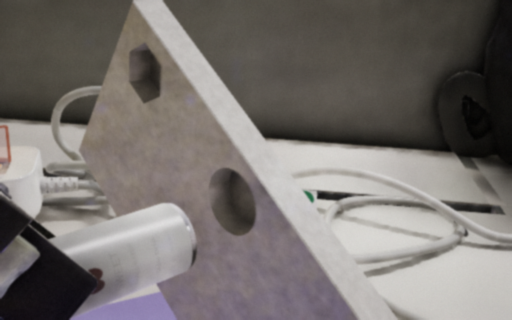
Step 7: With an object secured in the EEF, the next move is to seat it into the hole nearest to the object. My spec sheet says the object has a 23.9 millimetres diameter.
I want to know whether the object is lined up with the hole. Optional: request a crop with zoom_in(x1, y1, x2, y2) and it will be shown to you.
zoom_in(80, 80, 320, 320)
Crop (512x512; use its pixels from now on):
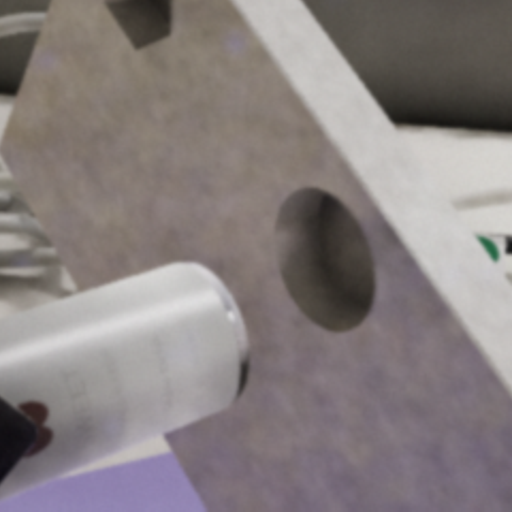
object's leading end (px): (212, 331)
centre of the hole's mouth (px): (322, 260)
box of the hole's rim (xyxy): [274, 187, 374, 331]
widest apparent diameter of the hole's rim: 150 px
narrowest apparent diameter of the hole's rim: 92 px
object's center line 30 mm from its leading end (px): (33, 396)
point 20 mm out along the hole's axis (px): (227, 294)
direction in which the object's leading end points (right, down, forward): [0.76, -0.22, 0.61]
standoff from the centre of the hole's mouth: 21.7 mm
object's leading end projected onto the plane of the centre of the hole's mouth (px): (314, 291)
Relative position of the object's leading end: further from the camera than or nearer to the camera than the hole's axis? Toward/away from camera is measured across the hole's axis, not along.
further
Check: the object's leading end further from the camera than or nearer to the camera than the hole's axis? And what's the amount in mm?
further, 5.0 mm
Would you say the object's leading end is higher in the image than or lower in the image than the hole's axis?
lower
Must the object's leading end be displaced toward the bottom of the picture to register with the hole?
no
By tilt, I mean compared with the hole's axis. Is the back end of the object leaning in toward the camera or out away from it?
away
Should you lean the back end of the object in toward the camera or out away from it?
toward
